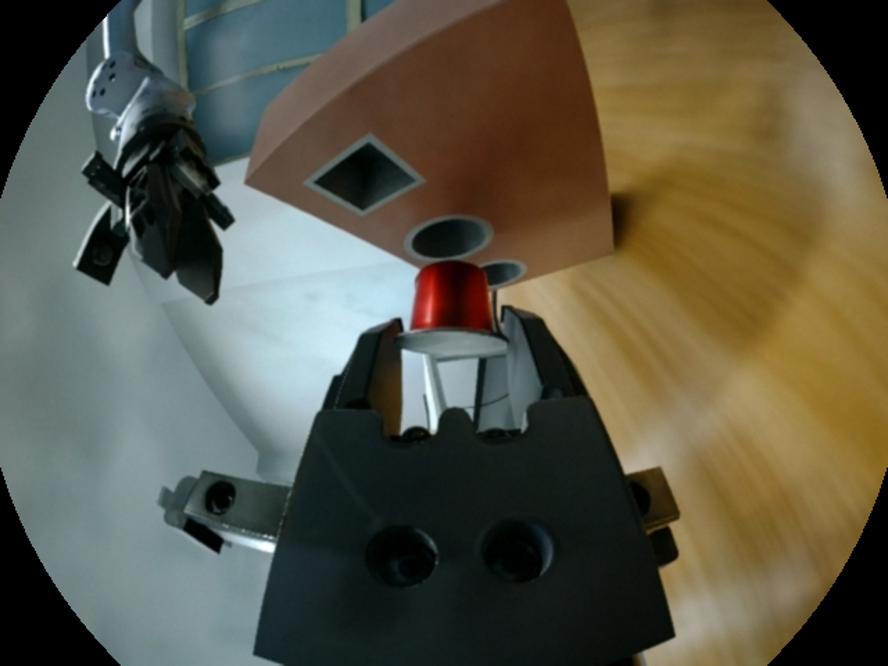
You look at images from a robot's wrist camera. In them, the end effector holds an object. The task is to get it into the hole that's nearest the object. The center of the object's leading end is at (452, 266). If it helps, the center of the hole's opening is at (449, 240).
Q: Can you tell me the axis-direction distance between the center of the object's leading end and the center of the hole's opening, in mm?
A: 12.9

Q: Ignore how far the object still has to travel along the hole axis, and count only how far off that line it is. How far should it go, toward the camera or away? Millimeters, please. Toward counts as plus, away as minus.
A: -4.7 mm

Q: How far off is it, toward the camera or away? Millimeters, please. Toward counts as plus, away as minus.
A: +4.7 mm

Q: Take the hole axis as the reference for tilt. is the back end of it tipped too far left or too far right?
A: left

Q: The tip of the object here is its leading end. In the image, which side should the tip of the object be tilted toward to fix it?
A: Left

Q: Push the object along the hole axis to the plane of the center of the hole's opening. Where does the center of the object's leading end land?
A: (446, 234)

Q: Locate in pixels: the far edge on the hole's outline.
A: (452, 257)

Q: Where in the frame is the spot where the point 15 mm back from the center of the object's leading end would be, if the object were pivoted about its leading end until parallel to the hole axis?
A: (459, 306)

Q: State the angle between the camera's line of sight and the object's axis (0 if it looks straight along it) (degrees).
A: 64.3

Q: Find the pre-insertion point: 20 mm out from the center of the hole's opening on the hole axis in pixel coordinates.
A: (457, 289)

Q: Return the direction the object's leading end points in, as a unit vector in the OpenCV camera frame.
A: [0.02, -0.97, 0.24]
